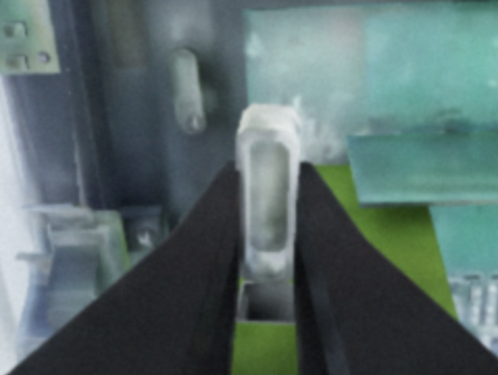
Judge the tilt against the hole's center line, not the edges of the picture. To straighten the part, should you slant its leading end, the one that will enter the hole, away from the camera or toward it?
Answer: toward
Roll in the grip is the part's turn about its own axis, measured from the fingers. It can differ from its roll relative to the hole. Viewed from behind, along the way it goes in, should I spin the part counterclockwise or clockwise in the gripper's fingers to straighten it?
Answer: counterclockwise
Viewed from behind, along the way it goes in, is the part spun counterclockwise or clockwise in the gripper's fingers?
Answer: clockwise
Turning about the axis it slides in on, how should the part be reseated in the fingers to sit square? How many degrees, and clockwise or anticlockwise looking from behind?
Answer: 5 degrees anticlockwise
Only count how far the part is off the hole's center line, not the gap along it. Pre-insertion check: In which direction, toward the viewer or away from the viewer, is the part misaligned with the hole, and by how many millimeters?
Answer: Toward the viewer, 2.7 mm
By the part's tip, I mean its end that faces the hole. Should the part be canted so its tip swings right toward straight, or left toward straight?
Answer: Right
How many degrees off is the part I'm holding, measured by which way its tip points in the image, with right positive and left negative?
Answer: -4°
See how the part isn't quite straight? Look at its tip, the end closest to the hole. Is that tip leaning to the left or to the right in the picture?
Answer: Left
